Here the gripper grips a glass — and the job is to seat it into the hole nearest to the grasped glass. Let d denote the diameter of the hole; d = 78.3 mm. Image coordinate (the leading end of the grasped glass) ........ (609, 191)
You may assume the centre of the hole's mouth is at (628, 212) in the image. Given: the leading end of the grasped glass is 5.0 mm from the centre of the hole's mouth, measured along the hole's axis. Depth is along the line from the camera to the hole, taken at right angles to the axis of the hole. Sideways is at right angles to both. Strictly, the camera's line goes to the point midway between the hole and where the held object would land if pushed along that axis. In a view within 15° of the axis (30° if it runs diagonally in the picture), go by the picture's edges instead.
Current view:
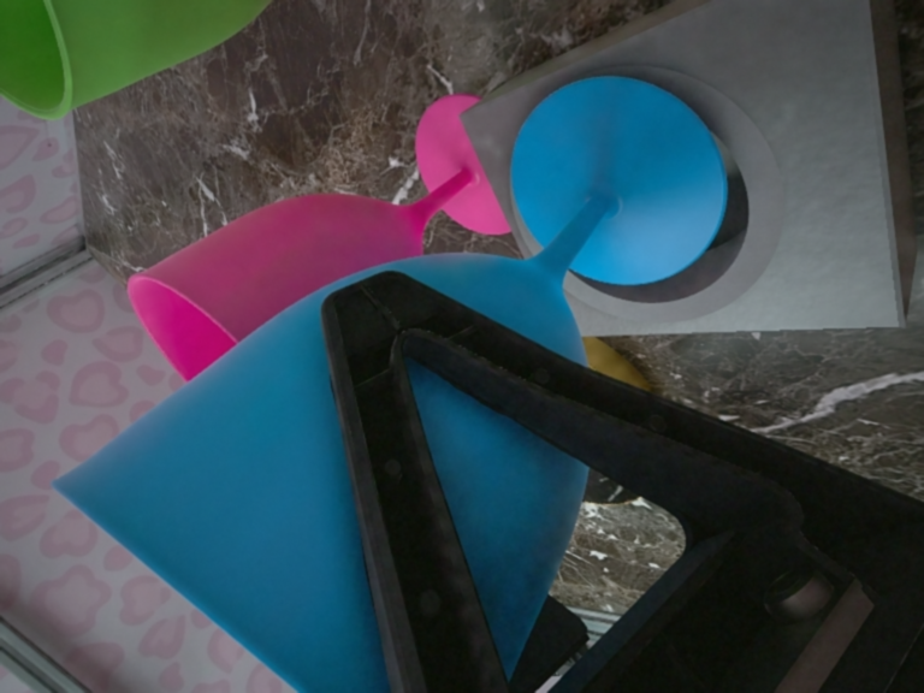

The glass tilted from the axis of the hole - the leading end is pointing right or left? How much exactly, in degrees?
1.5 degrees left
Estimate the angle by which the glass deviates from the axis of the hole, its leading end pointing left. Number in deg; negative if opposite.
1.5
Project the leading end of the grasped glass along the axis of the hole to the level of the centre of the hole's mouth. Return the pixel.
(615, 185)
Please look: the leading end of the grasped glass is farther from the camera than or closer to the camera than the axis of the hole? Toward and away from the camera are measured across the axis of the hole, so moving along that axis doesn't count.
closer
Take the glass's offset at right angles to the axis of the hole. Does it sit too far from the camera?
No.
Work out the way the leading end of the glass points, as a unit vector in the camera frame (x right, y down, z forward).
[0.53, -0.63, 0.57]
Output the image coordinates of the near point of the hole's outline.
(704, 125)
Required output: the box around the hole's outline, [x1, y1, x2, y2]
[531, 99, 748, 302]
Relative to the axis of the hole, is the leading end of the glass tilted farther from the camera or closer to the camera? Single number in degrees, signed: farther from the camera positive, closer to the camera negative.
0.7
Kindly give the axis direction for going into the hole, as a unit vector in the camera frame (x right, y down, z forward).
[0.55, -0.62, 0.56]
